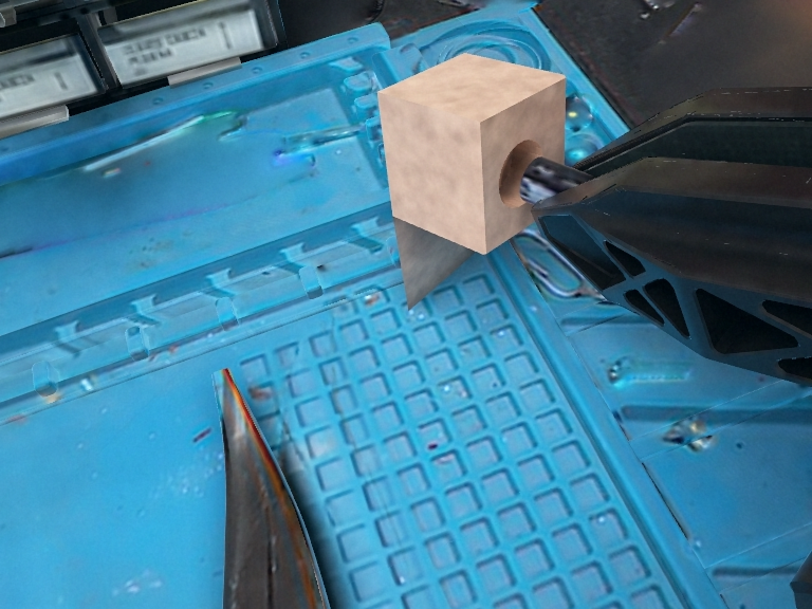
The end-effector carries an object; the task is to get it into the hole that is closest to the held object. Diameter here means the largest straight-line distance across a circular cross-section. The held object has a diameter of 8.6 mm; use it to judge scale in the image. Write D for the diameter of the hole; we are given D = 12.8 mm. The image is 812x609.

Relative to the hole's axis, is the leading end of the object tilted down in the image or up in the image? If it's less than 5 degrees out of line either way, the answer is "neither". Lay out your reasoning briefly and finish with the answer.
Leading end at (534, 179)
10 mm back along its center line: (580, 198)
If it were straight, that would be at (580, 194)
The difference has a component of 3.4 px down in the image
At about 5.86 px/mm, that's 3.4 / 5.86 = 0.6 mm
Its back end leans asin(0.6 / 10) = 3° that way, so its leading end points up in the image
=> neither

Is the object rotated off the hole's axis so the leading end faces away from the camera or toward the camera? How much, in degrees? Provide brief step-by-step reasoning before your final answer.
If it were straight, the object would be seen about 57° from end-on
It's seen about 61° from end-on
Its back end leans 61 - 57 = 4° away from the camera, so its leading end points toward the camera
=> 4 degrees toward

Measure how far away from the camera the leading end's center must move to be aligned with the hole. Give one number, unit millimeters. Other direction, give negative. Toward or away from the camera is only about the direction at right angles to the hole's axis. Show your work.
Leading end at (534, 179), hole at (521, 174)
Gap along the axis ≈ 3.0 mm
Pushed straight in, it lands at (521, 175)
Its miss has a component of 0.3 px toward the camera
Scale that way ≈ 3.08 px/mm
Offset = 0.3 / 3.08 = 0.1 mm
=> +0.1
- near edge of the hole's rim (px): (502, 167)
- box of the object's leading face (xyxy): [519, 156, 548, 201]
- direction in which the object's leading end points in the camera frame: [-0.72, -0.42, 0.55]
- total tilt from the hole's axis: 5 degrees
